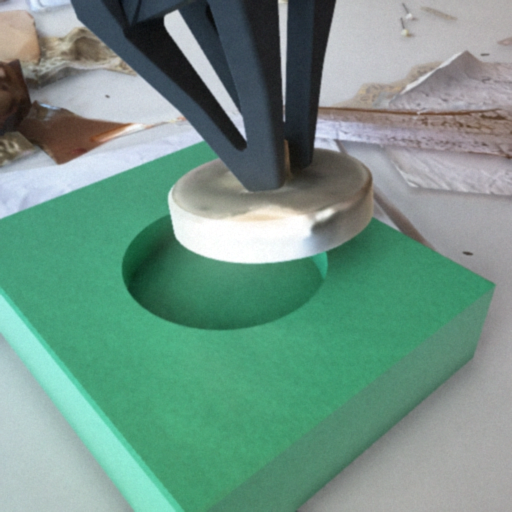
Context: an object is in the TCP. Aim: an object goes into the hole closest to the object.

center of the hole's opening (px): (225, 257)
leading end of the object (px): (272, 216)
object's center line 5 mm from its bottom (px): (271, 203)
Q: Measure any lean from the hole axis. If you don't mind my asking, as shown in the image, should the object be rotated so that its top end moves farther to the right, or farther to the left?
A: Its top end should move 6° farther to the right.
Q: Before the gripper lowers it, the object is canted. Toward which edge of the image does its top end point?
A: Left
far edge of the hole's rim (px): (227, 202)
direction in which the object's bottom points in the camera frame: [0.11, 0.88, 0.47]
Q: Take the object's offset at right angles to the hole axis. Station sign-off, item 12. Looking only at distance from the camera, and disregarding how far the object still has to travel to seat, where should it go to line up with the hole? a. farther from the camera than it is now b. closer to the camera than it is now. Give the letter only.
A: b
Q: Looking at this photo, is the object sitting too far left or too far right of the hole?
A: It's sitting too far right.
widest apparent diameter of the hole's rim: 206 px
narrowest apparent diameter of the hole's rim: 127 px
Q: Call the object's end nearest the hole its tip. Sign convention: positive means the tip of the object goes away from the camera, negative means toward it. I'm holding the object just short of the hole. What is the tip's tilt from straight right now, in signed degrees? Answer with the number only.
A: -10
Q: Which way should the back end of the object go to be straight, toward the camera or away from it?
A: Toward the camera, by 10°.
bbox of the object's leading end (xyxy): [174, 179, 373, 265]
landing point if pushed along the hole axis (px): (272, 240)
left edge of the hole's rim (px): (122, 259)
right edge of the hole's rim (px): (327, 256)
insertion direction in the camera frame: [0.01, 0.79, 0.61]
